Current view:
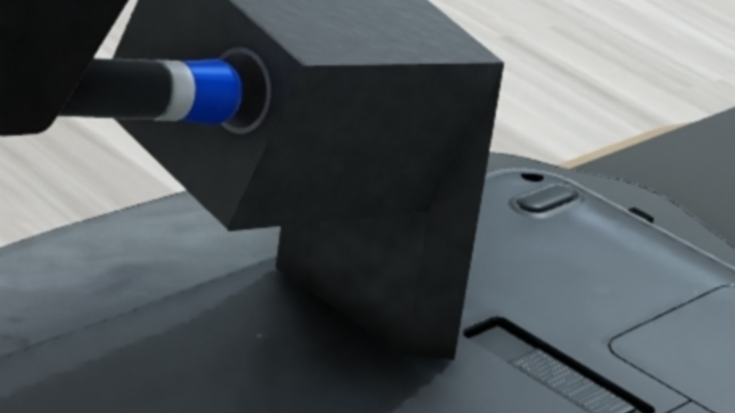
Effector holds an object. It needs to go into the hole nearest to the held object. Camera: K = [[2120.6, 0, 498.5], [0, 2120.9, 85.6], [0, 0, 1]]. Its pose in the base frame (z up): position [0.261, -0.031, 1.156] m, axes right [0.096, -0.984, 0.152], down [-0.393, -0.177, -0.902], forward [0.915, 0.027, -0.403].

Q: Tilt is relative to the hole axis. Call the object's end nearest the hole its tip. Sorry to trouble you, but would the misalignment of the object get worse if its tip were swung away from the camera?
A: No

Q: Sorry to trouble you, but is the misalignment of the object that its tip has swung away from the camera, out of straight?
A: No

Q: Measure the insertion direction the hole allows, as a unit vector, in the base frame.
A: [0.79, -0.58, -0.21]

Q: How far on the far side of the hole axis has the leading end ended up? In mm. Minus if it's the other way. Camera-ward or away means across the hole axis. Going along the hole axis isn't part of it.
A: -1

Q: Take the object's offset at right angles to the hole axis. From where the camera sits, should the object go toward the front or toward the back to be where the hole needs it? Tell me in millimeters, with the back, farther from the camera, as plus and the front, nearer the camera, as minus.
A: +1 mm

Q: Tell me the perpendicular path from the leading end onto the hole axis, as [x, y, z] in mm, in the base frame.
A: [0.5, 0.7, 0.0]

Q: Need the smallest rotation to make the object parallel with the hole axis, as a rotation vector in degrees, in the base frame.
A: [0, -1, 5]

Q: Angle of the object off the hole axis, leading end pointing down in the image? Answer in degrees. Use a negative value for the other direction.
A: 3

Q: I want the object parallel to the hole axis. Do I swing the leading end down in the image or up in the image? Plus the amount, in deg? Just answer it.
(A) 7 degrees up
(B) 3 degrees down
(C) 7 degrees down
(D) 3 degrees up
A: D

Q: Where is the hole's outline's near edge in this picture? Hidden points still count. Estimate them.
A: (266, 89)

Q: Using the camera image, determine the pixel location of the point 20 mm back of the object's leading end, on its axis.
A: (138, 89)

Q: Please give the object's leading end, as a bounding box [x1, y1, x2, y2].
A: [205, 61, 245, 123]

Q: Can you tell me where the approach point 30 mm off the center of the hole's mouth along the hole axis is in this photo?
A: (117, 93)

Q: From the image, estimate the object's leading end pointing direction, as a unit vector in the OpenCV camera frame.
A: [0.67, 0.03, 0.74]

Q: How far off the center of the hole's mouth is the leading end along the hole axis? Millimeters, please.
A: 4 mm

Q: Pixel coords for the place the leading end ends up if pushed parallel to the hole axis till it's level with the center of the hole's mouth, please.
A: (242, 91)

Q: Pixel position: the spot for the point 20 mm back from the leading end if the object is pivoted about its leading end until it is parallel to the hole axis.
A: (144, 94)
